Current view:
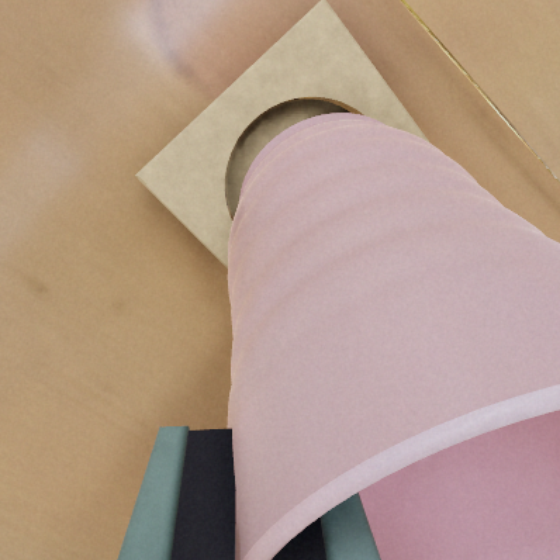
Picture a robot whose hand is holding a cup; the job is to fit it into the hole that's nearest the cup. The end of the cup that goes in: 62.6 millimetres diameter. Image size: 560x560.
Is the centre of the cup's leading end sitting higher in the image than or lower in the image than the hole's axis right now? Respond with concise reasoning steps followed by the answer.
Leading end at (327, 200), hole at (311, 187)
Gap along the axis ≈ 17.8 mm
Pushed straight in, it lands at (317, 192)
Its miss has a component of 5.0 px toward the bottom of the picture
Scale that way ≈ 2.68 px/mm
Offset = 5.0 / 2.68 = 1.9 mm
=> Lower
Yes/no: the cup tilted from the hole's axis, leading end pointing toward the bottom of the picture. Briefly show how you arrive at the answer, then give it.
Leading end at (327, 200)
50 mm back along its center line: (383, 300)
If it were straight, that would be at (376, 236)
The difference has a component of 68.1 px toward the bottom of the picture
At about 4.1 px/mm, that's 68.1 / 4.1 = 16.6 mm
Its back end leans asin(16.6 / 50) = 19° that way, so its leading end points toward the top of the picture
=> No
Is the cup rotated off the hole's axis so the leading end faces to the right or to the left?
Left
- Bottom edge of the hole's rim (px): (309, 269)
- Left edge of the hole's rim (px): (224, 188)
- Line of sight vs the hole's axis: 13°
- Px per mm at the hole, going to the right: 2.7
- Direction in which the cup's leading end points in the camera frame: [-0.18, -0.57, 0.80]
